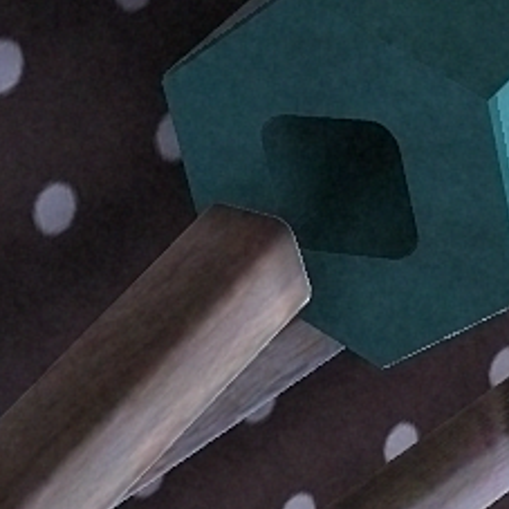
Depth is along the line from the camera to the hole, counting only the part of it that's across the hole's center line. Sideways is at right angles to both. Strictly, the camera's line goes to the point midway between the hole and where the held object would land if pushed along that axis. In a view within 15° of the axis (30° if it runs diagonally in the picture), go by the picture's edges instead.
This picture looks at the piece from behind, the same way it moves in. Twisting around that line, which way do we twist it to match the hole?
Counterclockwise.
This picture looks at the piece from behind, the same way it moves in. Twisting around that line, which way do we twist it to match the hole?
Counterclockwise.
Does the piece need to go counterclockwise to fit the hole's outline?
Yes
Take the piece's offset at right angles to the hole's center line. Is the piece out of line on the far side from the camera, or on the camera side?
On the camera side, 3.2 mm.
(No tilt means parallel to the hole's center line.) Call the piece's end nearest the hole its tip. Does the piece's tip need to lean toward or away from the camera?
It needs to lean away from the camera.
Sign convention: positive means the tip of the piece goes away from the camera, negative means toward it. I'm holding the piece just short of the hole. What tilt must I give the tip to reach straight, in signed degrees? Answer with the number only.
10
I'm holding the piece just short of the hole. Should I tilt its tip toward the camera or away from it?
Away from the camera.
